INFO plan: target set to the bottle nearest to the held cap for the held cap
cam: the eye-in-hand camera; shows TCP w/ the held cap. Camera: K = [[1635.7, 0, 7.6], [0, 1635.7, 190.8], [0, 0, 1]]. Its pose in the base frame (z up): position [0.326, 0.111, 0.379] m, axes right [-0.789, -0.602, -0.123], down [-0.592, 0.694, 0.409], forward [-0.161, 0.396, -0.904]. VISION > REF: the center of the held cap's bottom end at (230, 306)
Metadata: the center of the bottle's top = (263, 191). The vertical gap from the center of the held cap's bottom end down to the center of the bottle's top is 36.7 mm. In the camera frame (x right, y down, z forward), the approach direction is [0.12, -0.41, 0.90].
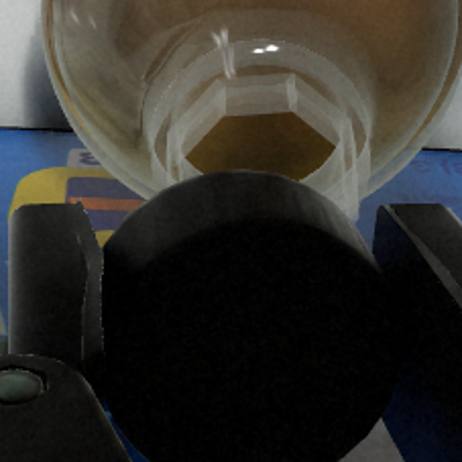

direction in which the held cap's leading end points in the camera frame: [-0.05, -0.36, 0.93]
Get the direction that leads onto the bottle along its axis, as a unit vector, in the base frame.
[0.00, 0.00, -1.00]
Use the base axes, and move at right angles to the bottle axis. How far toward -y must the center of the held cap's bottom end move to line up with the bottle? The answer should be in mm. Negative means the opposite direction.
-0.1
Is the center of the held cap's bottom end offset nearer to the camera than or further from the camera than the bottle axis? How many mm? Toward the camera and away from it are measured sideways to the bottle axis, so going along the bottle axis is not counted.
nearer, 3.7 mm
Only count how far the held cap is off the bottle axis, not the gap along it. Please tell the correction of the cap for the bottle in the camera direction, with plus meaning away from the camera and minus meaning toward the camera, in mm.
+3.7 mm
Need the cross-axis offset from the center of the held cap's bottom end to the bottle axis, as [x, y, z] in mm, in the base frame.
[-5.4, 0.1, 0.0]
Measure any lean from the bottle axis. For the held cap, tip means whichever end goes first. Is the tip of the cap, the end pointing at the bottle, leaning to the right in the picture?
No
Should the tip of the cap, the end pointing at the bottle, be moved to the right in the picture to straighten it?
Yes
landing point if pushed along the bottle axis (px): (230, 164)
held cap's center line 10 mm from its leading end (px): (248, 350)
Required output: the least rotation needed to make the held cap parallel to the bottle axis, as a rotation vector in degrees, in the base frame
[-9, 6, 0]
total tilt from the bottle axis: 10.4°
